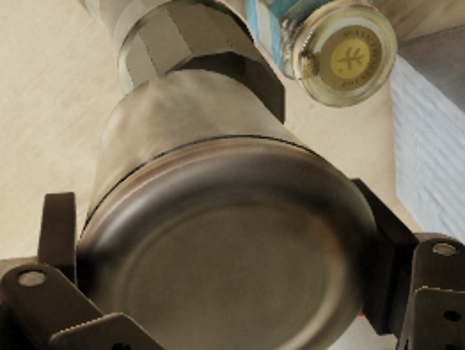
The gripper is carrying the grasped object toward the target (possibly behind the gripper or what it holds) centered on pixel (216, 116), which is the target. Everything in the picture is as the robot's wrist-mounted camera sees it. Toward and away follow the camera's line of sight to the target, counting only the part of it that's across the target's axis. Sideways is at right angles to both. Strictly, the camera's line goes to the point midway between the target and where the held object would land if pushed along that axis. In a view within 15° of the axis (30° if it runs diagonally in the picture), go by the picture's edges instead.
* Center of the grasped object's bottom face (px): x=186, y=150
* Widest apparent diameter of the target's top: 148 px
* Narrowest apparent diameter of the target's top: 125 px
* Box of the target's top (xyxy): [143, 46, 285, 179]
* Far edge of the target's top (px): x=241, y=171
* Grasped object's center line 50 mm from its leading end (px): x=222, y=261
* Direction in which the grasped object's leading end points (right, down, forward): [-0.04, -0.49, 0.87]
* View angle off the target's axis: 32°
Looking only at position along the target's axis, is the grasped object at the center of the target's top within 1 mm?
No
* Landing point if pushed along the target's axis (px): x=178, y=131
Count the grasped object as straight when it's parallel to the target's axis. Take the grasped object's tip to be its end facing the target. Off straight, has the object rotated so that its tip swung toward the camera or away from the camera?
Away from the camera
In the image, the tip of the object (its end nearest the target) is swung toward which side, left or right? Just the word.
right
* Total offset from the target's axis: 11.8 mm
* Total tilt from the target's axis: 5°
